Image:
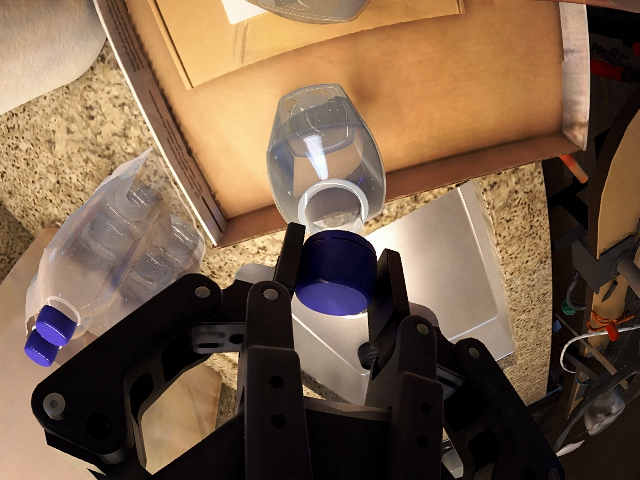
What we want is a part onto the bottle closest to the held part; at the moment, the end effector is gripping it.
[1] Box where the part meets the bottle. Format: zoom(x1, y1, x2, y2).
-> zoom(290, 180, 440, 330)
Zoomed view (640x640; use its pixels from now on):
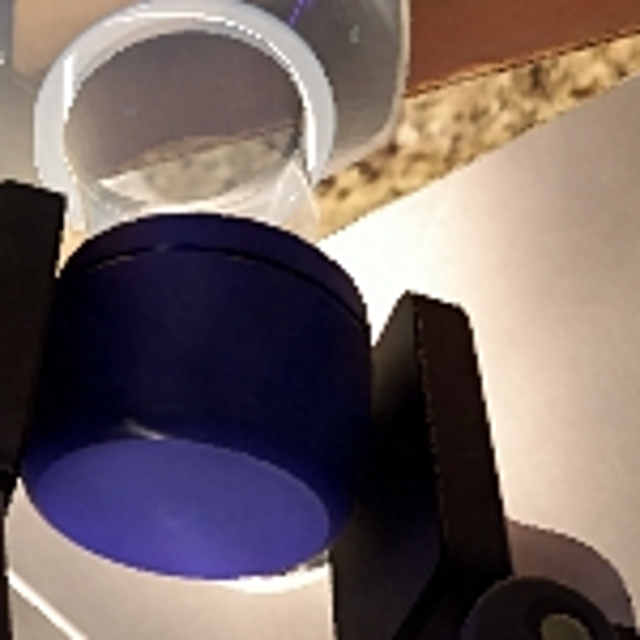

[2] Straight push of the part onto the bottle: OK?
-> No. Tilt the part's tail end 14 deg right and 13 deg closer to the camera, pivoting on its leading end. Shift the part 3 mm closer to the camera. Then push it straight on.
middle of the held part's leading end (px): (211, 310)
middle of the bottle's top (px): (202, 234)
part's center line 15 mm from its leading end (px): (192, 445)
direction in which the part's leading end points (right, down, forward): [0.15, -0.78, 0.61]
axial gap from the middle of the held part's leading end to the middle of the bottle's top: 8 mm
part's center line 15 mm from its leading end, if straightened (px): (229, 419)
